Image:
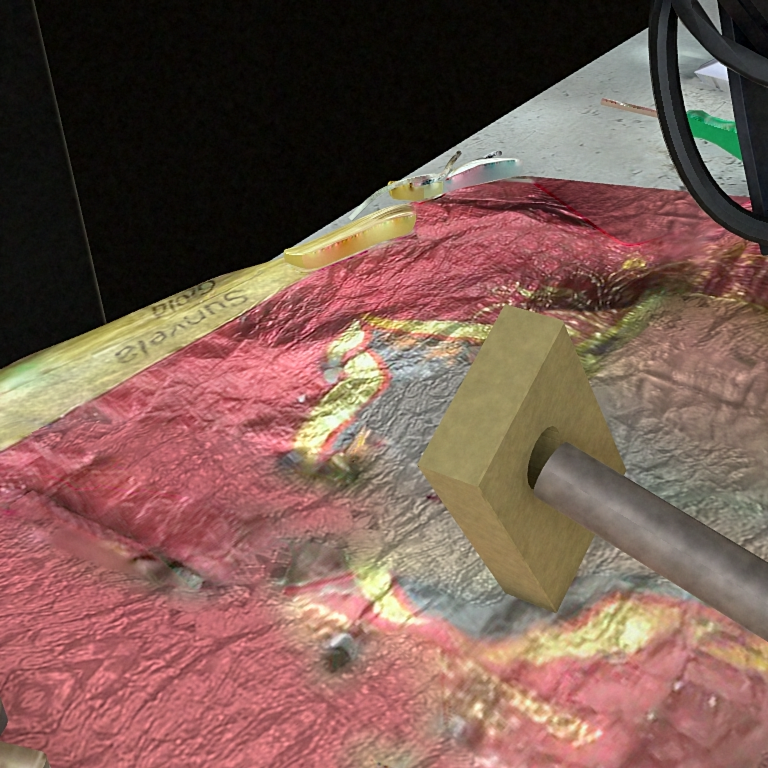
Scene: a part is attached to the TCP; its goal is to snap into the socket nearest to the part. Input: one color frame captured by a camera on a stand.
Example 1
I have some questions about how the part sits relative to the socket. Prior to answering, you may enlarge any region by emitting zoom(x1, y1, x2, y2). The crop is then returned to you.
zoom(418, 370, 768, 720)
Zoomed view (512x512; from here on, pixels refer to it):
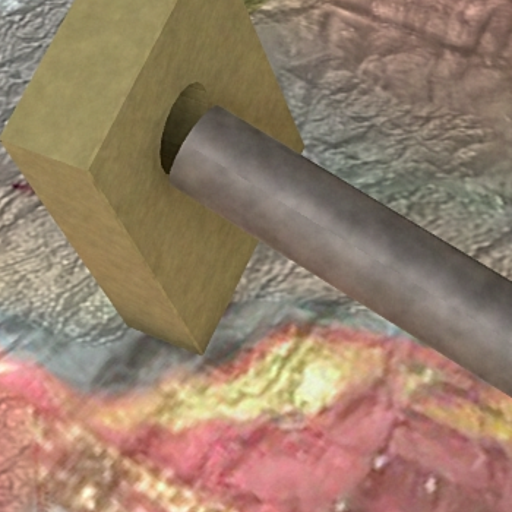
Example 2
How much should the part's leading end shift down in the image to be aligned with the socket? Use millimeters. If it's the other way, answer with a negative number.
-2.9
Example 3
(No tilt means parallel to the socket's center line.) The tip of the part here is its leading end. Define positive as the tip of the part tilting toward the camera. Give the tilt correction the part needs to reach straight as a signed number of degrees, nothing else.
-8
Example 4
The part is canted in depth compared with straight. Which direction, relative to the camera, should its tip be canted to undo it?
Away from the camera
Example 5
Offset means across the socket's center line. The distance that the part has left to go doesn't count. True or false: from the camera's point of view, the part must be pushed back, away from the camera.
True
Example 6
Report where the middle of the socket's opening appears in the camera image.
(184, 128)
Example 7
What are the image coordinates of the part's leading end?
(195, 145)
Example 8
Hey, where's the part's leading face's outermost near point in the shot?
(183, 142)
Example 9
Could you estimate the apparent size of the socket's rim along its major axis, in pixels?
97
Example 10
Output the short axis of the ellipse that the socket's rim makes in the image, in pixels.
38
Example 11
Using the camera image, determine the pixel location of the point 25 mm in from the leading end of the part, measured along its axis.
(284, 200)
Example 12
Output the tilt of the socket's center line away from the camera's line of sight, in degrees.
67
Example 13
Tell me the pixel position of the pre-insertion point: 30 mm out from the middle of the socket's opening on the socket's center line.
(296, 166)
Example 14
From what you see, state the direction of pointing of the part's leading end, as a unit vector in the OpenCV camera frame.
[-0.79, -0.49, 0.37]
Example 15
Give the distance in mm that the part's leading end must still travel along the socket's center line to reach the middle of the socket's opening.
5.9 mm
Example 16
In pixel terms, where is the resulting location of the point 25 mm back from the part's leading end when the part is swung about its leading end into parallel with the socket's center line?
(290, 177)
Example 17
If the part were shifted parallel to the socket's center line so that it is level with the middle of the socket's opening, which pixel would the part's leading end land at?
(173, 138)
